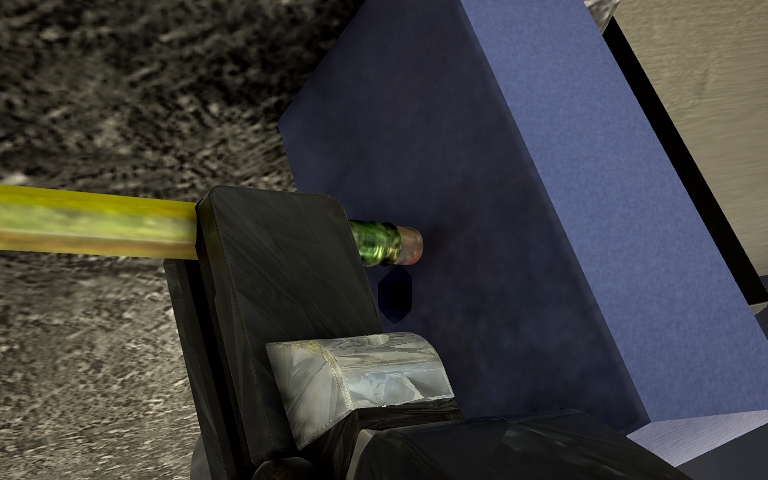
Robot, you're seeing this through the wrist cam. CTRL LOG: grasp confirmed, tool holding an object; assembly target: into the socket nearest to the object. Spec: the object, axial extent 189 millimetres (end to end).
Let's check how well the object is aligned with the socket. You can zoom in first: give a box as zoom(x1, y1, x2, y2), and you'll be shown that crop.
zoom(260, 130, 560, 430)
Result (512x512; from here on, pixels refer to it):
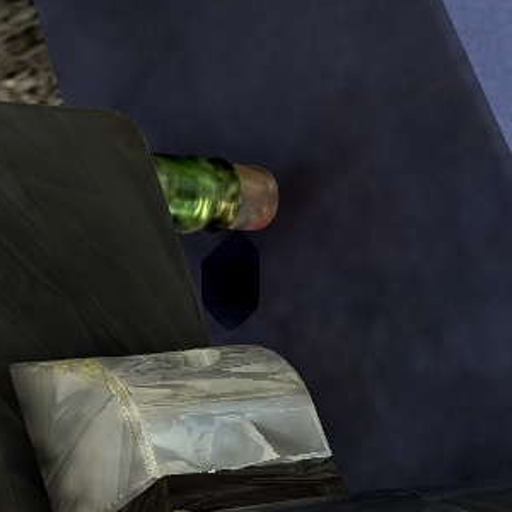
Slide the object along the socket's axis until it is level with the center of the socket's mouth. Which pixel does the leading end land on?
(284, 200)
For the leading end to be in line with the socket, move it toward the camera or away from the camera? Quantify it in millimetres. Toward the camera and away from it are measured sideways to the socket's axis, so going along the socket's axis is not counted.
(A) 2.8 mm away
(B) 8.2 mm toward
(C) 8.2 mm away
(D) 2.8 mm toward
C
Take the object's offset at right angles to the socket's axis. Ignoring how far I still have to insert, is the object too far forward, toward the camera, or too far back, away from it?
It's too far forward.
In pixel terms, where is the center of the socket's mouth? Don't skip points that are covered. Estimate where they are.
(229, 277)
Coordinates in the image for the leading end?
(261, 198)
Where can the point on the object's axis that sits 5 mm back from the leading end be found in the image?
(221, 195)
